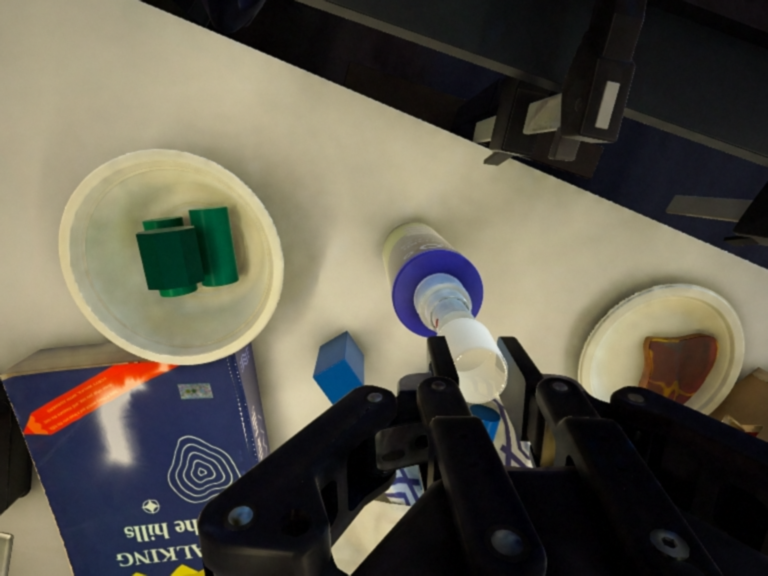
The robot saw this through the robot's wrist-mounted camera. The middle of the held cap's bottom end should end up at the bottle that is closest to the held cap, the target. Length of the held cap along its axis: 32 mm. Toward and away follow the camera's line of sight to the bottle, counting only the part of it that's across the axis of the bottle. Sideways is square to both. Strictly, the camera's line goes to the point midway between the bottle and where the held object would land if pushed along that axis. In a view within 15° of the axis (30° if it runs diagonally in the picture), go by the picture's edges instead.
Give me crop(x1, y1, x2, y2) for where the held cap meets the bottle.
crop(390, 290, 510, 410)
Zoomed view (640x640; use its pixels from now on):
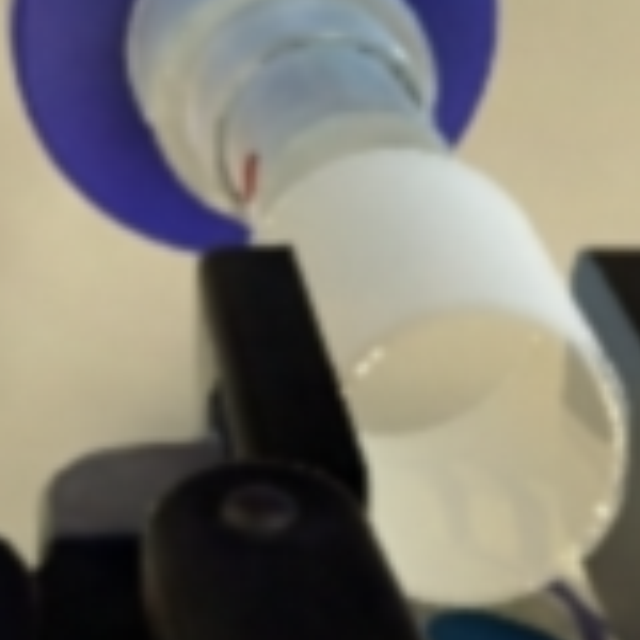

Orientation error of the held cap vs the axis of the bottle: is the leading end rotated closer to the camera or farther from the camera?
farther

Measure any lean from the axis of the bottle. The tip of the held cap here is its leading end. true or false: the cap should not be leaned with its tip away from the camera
true

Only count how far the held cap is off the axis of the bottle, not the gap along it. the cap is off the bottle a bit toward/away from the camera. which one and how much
away, 4 mm

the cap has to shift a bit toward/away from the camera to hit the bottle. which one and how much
toward, 4 mm

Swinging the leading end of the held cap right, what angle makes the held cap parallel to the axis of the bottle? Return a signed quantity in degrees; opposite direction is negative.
-1

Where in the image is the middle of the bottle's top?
(362, 208)

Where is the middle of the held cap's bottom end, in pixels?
(391, 298)

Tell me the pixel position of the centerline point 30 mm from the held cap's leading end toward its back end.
(468, 450)

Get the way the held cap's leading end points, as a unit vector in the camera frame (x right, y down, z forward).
[0.01, -0.20, 0.98]

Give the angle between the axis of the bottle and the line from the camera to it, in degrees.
24°

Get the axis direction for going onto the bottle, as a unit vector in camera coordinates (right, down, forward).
[-0.04, -0.27, 0.96]

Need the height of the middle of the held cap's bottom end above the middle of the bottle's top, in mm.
9 mm

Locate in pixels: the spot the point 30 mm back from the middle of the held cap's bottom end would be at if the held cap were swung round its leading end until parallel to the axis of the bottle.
(489, 476)

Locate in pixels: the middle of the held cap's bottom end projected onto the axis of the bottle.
(385, 247)

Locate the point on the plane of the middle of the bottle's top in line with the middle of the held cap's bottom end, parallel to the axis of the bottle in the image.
(368, 258)

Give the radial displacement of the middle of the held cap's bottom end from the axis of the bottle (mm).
4 mm
